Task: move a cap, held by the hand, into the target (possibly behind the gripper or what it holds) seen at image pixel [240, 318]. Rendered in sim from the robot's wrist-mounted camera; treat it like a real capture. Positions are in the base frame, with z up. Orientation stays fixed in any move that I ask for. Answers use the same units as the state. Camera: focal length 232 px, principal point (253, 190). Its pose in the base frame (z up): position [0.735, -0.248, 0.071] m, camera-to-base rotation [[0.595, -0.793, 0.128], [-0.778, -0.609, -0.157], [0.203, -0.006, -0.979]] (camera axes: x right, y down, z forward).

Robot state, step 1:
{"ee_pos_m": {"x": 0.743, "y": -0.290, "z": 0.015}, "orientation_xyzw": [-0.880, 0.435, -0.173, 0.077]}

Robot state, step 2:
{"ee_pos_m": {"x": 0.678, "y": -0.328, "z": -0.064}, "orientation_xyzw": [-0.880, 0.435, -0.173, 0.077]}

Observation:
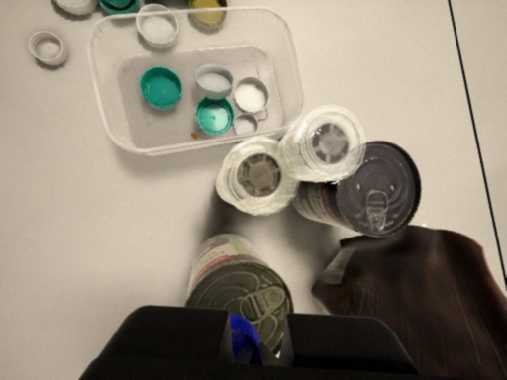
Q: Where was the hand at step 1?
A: {"x": 0.743, "y": -0.290, "z": 0.015}

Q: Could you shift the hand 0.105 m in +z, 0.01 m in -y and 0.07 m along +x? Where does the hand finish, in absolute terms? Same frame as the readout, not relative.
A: {"x": 0.748, "y": -0.338, "z": 0.041}

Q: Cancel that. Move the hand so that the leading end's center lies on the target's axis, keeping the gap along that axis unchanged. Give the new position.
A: {"x": 0.690, "y": -0.331, "z": -0.064}
